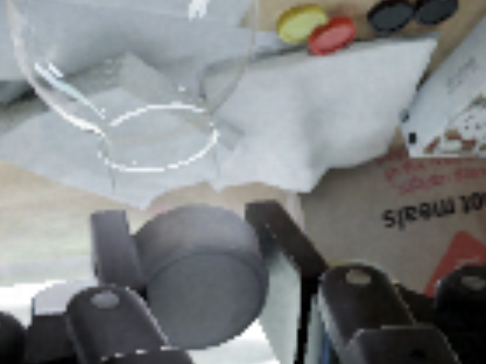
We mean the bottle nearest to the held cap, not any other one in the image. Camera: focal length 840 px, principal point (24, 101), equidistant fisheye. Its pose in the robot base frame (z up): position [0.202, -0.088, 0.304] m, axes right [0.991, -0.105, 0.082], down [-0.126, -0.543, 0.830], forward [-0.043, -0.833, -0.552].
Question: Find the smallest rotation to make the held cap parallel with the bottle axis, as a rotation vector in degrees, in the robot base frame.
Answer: [30, 0, 0]
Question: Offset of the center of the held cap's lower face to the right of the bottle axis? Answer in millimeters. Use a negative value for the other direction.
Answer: 1.8
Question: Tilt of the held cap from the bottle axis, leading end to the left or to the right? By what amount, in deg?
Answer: left, 3 deg
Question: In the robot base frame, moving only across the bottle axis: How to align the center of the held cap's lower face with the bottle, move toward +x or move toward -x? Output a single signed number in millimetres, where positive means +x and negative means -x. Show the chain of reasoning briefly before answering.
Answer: Move to the right ≈ -1.8 mm, along [0.99, 0.13, 0.00]
Move away from the viewer ≈ 7.1 mm, along [0.13, -0.99, 0.00]
x: -1.8 × 0.99 + 7.1 × 0.13 = -0.9 mm
Final answer: -0.9
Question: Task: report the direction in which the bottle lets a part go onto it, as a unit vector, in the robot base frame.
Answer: [0.00, 0.00, -1.00]
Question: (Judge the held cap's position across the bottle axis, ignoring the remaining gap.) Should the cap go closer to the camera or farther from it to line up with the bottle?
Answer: Farther
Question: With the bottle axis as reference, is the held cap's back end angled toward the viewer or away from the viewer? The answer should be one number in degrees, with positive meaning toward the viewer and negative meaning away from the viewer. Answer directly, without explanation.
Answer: 30
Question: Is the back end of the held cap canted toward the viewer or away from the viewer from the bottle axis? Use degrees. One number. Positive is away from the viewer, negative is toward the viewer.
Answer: -30
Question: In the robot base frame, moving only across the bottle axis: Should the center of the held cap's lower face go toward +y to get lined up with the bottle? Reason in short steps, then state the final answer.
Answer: Move to the right ≈ -1.8 mm, along [0.99, 0.13, 0.00]
Move away from the viewer ≈ 7.1 mm, along [0.13, -0.99, 0.00]
y: -1.8 × 0.13 + 7.1 × -0.99 = -7.3 mm
Final answer: no
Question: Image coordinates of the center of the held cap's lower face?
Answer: (190, 263)
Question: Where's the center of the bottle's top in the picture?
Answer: (159, 144)
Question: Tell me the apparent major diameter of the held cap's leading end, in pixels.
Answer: 143 px
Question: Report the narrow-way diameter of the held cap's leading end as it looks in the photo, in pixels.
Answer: 110 px
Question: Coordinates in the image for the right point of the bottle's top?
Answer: (220, 132)
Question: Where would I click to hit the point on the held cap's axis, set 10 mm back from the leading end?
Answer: (199, 295)
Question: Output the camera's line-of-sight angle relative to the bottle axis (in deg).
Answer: 61 deg
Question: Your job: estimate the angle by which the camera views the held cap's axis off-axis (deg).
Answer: 39 deg
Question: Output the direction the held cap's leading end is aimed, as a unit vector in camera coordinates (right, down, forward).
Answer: [-0.01, -0.45, 0.89]
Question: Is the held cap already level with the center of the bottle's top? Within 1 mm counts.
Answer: no
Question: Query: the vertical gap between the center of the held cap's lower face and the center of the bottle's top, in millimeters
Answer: 31.7 mm
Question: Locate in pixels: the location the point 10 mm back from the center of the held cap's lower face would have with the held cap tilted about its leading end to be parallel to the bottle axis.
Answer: (198, 310)
